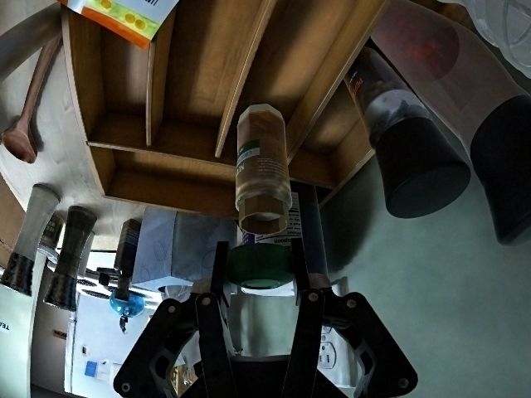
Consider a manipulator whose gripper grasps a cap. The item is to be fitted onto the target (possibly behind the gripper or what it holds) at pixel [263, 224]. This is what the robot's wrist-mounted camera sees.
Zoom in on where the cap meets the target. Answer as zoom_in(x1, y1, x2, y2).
zoom_in(170, 160, 330, 320)
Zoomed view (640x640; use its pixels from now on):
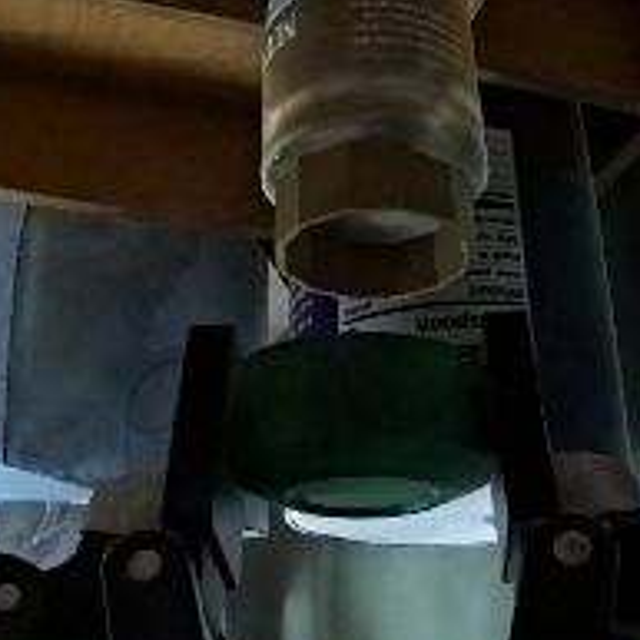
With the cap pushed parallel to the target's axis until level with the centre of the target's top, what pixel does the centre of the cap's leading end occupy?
(358, 240)
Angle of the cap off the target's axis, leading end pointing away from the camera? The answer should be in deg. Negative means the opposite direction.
1
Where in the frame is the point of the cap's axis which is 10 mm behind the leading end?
(362, 445)
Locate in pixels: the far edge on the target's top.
(375, 301)
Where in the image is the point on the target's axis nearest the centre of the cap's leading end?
(378, 397)
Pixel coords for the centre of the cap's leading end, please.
(361, 383)
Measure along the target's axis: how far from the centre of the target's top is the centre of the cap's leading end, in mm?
25 mm
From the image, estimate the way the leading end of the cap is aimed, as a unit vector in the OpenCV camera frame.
[-0.02, -0.82, 0.57]
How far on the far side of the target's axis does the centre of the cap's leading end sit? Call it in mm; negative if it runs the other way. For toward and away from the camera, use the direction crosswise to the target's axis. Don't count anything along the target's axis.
-7
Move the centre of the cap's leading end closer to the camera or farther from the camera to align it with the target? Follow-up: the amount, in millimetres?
7 mm farther
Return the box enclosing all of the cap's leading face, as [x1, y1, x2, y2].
[229, 330, 493, 425]
